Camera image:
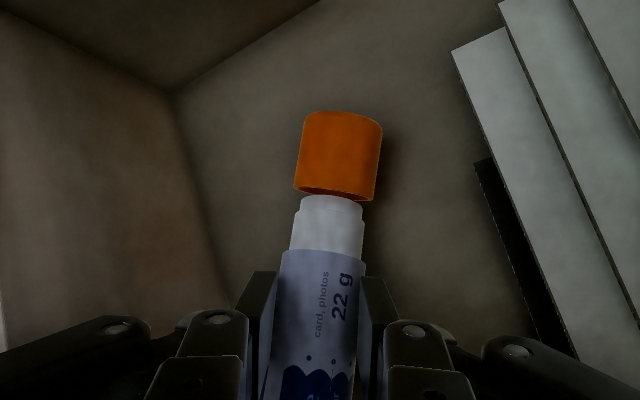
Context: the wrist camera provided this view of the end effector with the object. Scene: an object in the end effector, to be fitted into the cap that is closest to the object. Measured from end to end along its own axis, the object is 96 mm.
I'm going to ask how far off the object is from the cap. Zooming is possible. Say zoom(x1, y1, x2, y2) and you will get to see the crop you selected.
zoom(160, 110, 450, 400)
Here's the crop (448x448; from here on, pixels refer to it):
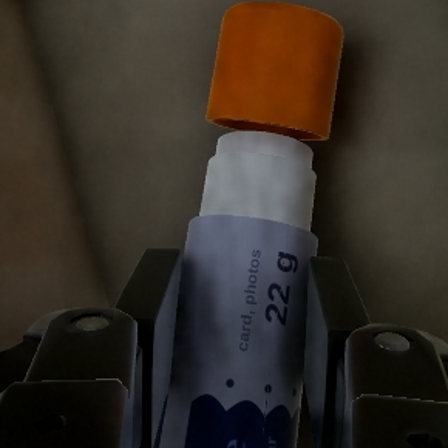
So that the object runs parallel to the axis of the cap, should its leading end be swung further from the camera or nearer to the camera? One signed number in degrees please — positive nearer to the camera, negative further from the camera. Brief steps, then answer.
If it were straight, the object would be seen about 86° from end-on
It's seen about 71° from end-on
Its rear end leans 86 - 71 = 15° nearer to the camera, so its leading end points further from the camera
Answer: 15
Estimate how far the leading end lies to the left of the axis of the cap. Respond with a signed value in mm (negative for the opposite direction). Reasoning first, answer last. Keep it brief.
Leading end at (265, 148), cap at (266, 129)
Gap along the axis ≈ 4.1 mm
Pushed straight in, it lands at (268, 130)
Its miss has a component of 1.2 px to the right
Scale that way ≈ 4.64 px/mm
Offset = 1.2 / 4.64 = 0.3 mm
Answer: -0.3
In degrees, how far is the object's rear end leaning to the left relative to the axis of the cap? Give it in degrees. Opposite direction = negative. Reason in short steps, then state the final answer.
Leading end at (265, 148)
50 mm back along its center line: (230, 395)
If it were straight, that would be at (227, 384)
The difference has a component of 4.3 px to the right
At about 5.02 px/mm, that's 4.3 / 5.02 = 0.9 mm
Its rear end leans asin(0.9 / 50) = 1° that way, so its leading end points to the left
Answer: -1
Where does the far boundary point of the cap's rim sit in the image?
(266, 135)
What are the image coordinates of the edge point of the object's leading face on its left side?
(217, 142)
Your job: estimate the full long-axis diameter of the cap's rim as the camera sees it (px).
111
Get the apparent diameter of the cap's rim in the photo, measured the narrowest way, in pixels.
11
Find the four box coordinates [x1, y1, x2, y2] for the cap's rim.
[212, 119, 321, 139]
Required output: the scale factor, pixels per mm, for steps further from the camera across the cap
0.5
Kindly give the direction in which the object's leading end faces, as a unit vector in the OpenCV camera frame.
[0.14, -0.93, 0.34]
